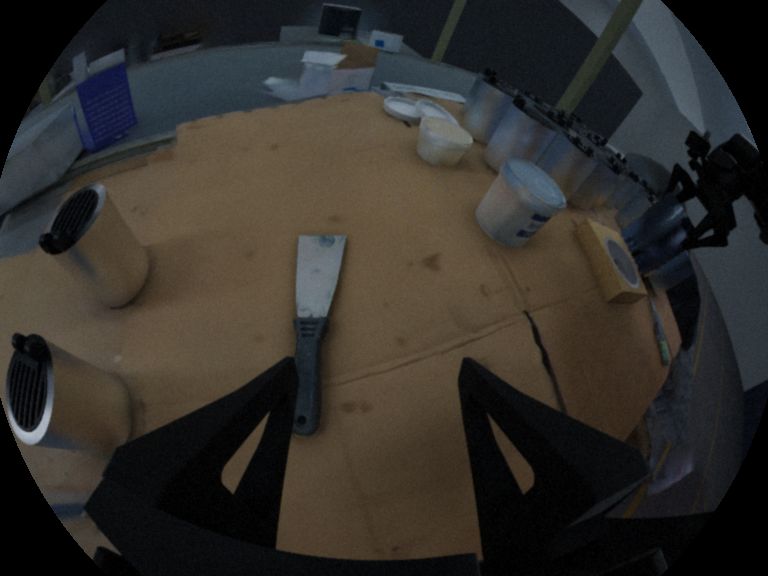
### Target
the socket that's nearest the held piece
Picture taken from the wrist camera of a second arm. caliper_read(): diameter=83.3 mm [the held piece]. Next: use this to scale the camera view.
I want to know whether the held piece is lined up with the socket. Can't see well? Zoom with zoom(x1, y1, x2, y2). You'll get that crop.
zoom(580, 190, 700, 310)
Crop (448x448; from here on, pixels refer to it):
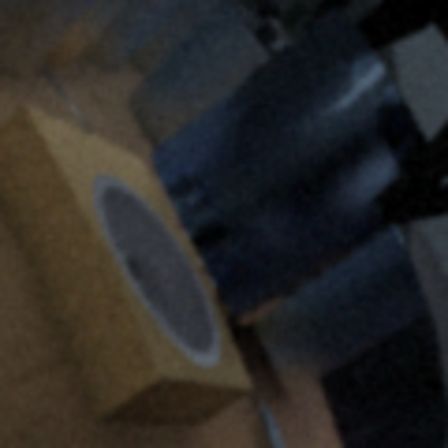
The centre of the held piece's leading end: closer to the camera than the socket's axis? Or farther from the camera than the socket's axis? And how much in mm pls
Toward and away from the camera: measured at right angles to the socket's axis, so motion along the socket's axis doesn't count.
Can't tell exactly from this view: probably between 25.0 mm closer and 1.0 mm closer. A closer look or another angle would help.
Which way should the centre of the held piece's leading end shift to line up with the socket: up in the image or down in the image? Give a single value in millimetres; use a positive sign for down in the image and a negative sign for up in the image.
-0.6
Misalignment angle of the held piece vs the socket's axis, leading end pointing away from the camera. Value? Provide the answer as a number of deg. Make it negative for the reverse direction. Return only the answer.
-8
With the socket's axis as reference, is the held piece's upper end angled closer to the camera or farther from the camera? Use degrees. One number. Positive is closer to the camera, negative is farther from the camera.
-8
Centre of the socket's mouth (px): (160, 267)
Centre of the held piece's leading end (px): (200, 236)
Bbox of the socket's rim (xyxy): [102, 186, 212, 353]
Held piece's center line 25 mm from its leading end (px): (245, 205)
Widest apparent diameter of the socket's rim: 192 px
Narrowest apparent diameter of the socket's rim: 54 px
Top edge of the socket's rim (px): (107, 186)
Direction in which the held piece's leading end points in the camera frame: [-0.41, 0.45, 0.79]
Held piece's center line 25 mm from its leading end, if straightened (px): (241, 202)
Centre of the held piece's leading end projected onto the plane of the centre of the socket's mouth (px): (158, 270)
